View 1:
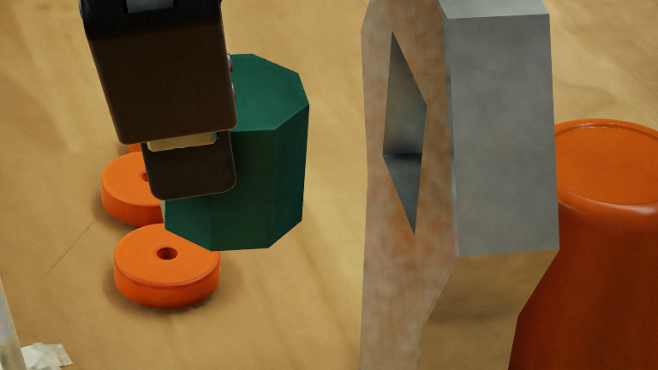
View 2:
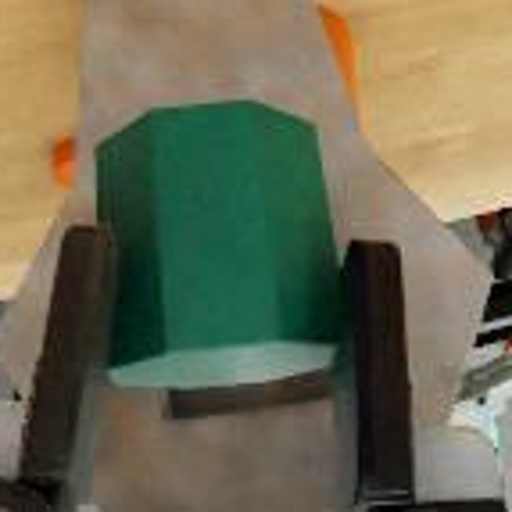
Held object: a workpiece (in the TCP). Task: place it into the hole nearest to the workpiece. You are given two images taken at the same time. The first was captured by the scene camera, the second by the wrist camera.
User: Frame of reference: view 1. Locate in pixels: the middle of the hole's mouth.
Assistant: [403, 131]

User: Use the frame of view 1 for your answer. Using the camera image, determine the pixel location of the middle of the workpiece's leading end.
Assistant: [300, 147]

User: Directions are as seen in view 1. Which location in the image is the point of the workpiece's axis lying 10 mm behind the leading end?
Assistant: [264, 150]

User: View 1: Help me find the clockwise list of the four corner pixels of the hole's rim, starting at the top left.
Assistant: [392, 30], [426, 105], [414, 236], [382, 155]

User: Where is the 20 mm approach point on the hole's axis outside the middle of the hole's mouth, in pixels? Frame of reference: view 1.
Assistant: [331, 136]

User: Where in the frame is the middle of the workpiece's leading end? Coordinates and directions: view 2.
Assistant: [220, 285]

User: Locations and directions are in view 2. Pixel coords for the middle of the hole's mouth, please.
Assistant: [243, 320]

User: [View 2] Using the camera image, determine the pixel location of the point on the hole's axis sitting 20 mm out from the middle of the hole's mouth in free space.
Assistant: [242, 297]

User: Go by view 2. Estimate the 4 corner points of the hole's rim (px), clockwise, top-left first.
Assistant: [144, 245], [317, 221], [350, 394], [162, 421]

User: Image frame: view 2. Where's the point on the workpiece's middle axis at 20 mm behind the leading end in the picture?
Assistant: [215, 254]

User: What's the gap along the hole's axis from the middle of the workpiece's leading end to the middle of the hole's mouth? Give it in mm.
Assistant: 29 mm

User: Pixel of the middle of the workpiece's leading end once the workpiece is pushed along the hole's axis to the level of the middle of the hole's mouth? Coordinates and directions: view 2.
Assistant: [225, 320]

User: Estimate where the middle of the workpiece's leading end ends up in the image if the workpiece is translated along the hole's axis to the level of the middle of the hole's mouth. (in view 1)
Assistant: [406, 141]

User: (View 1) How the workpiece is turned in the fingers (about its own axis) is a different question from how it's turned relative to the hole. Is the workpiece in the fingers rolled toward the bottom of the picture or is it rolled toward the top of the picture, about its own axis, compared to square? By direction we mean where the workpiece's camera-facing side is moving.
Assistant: up

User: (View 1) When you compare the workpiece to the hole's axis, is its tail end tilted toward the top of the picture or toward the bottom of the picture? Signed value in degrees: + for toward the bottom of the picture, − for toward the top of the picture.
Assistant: 0

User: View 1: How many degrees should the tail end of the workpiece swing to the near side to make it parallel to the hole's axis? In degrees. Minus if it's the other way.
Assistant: 0

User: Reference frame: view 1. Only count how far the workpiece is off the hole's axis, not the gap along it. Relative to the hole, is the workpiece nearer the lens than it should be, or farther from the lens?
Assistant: Nearer

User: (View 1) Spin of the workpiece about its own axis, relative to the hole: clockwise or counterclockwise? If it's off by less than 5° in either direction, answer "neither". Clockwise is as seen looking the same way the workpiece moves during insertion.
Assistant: neither
